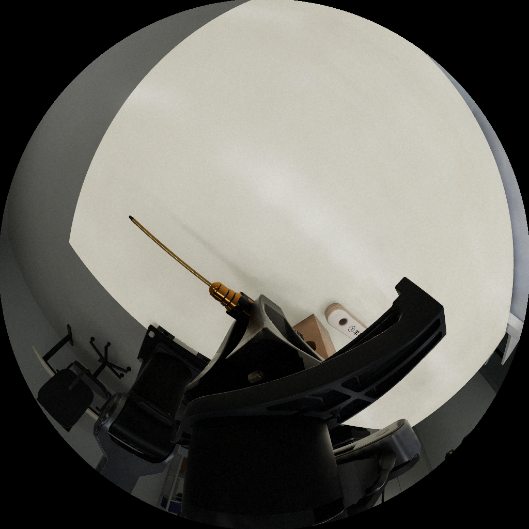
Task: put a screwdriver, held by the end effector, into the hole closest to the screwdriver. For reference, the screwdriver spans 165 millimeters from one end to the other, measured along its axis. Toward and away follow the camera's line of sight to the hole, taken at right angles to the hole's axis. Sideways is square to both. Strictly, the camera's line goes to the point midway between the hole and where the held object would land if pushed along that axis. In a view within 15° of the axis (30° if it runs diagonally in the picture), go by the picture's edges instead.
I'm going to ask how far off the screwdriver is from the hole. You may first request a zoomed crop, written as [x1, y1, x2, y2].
[200, 250, 340, 390]
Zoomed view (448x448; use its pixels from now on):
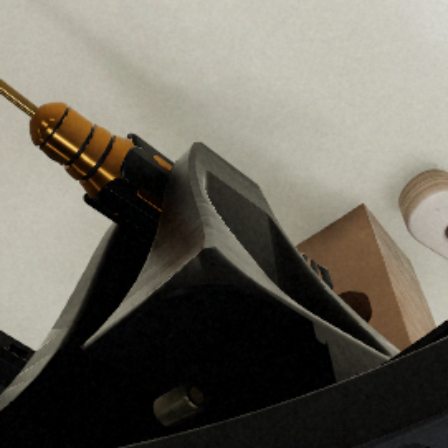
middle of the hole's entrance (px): (339, 321)
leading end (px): (307, 299)
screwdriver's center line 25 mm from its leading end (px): (240, 256)
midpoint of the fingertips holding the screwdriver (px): (186, 210)
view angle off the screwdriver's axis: 52°
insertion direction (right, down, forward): [0.63, 0.75, 0.22]
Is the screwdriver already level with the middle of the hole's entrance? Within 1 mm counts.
no
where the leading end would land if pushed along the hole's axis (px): (360, 350)
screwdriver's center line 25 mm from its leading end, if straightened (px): (251, 243)
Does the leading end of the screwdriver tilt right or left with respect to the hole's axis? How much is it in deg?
10° right
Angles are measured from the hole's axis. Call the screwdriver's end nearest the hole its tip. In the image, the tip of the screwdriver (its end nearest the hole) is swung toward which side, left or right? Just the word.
right
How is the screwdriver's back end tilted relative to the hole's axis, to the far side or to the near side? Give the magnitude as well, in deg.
1° to the near side
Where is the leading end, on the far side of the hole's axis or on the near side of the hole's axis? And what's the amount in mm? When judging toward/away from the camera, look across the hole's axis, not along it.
17 mm to the near side
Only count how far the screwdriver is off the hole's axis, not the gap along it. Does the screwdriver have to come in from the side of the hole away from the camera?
No
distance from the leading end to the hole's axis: 17 mm
